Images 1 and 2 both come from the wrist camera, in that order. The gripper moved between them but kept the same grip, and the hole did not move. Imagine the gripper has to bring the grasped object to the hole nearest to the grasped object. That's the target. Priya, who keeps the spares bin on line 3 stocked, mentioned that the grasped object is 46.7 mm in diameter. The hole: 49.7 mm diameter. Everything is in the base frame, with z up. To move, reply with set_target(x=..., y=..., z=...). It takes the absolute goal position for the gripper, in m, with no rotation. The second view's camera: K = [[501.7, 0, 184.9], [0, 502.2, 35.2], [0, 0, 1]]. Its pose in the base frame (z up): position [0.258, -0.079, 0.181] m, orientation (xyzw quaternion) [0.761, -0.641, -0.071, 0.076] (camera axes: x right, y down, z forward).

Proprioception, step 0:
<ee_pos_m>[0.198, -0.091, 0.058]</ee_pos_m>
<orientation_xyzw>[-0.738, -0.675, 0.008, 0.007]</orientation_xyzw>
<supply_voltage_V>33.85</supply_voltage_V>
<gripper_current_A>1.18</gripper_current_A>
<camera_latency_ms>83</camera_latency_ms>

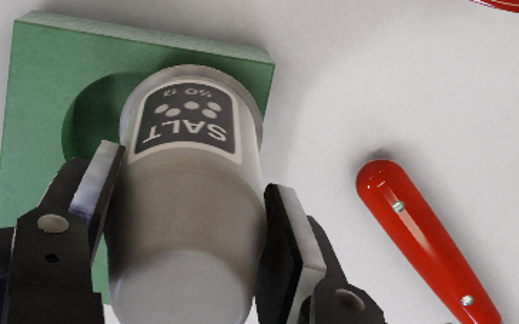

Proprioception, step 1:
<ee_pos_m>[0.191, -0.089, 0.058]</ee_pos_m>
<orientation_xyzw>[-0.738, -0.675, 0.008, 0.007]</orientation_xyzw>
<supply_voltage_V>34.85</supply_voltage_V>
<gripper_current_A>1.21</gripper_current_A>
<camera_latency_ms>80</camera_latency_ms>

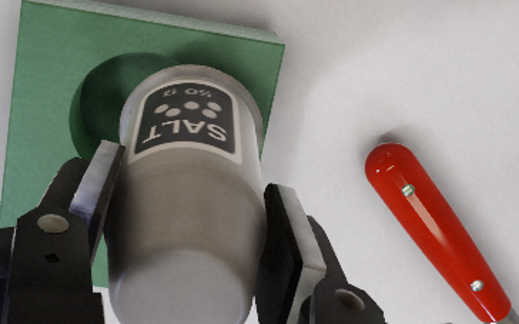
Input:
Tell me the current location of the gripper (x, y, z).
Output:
[0.191, -0.089, 0.058]

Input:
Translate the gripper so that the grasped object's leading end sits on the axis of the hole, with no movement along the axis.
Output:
set_target(x=0.188, y=-0.073, z=0.058)

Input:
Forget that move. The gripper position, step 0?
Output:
[0.198, -0.091, 0.058]

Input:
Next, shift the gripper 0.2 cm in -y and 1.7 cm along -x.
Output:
set_target(x=0.174, y=-0.091, z=0.058)

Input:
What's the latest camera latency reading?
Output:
80 ms
